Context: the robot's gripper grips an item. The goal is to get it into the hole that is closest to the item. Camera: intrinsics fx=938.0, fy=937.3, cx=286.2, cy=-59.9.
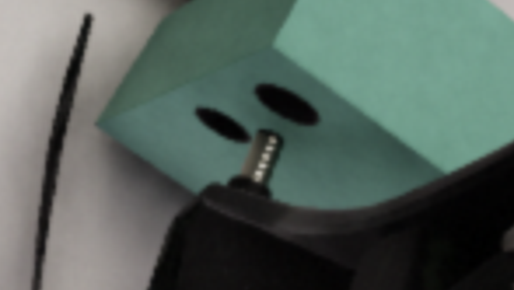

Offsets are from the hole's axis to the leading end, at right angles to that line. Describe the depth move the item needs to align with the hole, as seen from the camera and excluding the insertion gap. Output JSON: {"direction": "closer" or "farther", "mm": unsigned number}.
{"direction": "closer", "mm": 9.3}
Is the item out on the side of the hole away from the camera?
Yes
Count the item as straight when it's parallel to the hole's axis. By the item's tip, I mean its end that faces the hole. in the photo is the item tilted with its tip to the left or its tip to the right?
left
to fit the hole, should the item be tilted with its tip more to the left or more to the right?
right
